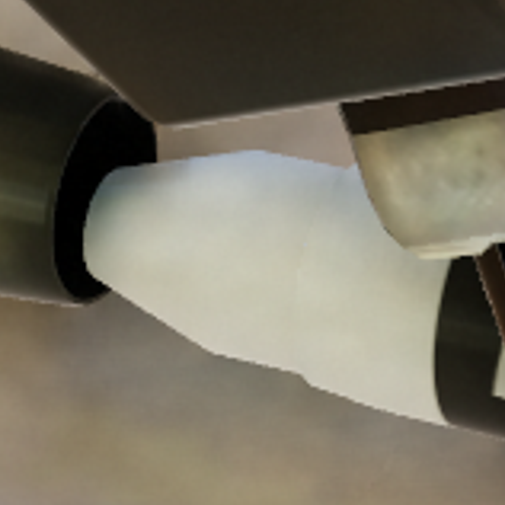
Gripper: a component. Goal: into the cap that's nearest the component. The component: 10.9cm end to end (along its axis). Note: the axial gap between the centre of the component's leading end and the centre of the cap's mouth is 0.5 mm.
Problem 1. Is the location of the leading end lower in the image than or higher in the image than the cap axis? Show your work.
Leading end at (111, 223), cap at (105, 198)
Gap along the axis ≈ 0.5 mm
Pushed straight in, it lands at (104, 222)
Its miss has a component of 23.4 px toward the bottom of the picture
Scale that way ≈ 14.23 px/mm
Offset = 23.4 / 14.23 = 1.6 mm
Answer: Lower
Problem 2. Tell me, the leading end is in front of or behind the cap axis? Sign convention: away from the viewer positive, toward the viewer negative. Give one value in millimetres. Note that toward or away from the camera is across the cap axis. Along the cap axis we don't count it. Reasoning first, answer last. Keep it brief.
Leading end at (111, 223), cap at (105, 198)
Gap along the axis ≈ 0.5 mm
Pushed straight in, it lands at (104, 222)
Its miss has a component of 5.4 px away from the viewer
Scale that way ≈ 6.32 px/mm
Offset = 5.4 / 6.32 = 0.9 mm
Answer: 0.9
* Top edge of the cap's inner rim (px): (129, 96)
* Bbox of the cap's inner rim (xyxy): [52, 97, 155, 299]
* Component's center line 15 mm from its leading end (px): (302, 266)
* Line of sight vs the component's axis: 64°
